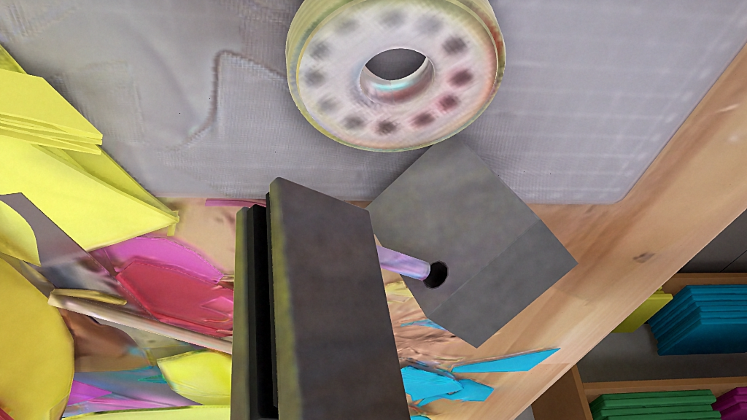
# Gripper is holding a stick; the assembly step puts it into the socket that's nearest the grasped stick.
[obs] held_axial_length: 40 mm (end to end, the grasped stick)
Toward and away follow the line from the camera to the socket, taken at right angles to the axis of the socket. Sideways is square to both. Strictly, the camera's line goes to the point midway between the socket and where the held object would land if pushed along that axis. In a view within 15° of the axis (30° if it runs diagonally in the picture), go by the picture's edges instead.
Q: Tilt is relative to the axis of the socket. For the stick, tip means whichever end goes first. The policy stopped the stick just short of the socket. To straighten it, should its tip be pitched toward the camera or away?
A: Its tip should be pitched away from the camera.
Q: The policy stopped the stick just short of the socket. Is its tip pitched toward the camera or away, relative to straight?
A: Its tip is pitched toward the camera.
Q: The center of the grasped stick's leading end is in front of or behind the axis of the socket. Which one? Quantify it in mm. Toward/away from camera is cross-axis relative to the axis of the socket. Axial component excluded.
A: behind, 3.4 mm
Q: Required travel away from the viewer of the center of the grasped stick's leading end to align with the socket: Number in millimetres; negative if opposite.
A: -3.4
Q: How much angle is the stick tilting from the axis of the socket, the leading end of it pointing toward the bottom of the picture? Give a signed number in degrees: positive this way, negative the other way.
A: -12
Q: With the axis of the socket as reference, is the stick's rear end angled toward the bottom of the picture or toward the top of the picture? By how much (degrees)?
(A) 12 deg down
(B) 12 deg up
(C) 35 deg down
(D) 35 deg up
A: A
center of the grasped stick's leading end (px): [423, 271]
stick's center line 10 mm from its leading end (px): [400, 263]
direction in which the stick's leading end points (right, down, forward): [0.73, 0.29, 0.62]
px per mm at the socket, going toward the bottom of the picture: 3.3
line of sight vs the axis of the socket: 37 deg
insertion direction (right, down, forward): [0.57, 0.44, 0.69]
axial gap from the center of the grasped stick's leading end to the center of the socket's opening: 1.4 mm
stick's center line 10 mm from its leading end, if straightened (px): [406, 258]
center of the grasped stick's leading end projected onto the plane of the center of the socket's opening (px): [426, 272]
